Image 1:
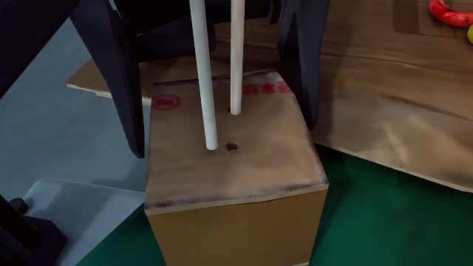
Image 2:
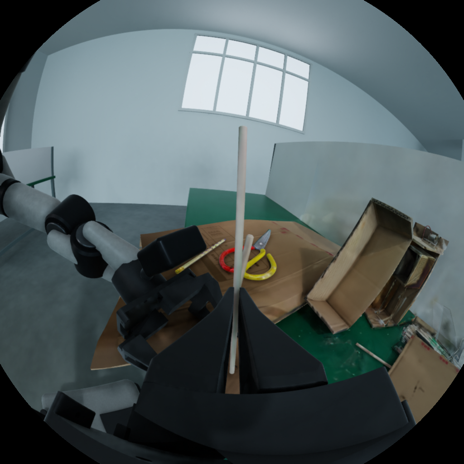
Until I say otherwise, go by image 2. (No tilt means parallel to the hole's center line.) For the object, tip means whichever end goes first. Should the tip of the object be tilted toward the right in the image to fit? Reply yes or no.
no

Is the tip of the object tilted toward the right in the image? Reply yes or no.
yes

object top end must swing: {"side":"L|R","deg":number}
{"side":"R","deg":8}

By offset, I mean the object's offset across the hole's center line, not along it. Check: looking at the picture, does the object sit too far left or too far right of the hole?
Too far left

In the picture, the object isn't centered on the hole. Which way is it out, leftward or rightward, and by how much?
Leftward, 1.1 mm

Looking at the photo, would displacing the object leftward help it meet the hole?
No

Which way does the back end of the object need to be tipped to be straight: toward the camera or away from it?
The back end needs to be tipped toward the camera.

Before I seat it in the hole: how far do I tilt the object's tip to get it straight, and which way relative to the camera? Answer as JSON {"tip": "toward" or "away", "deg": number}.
{"tip": "away", "deg": 4}

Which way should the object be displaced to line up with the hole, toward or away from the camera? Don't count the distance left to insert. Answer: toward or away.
away

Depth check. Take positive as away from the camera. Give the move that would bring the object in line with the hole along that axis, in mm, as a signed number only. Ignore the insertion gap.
+8.5

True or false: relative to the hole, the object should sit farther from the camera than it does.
True
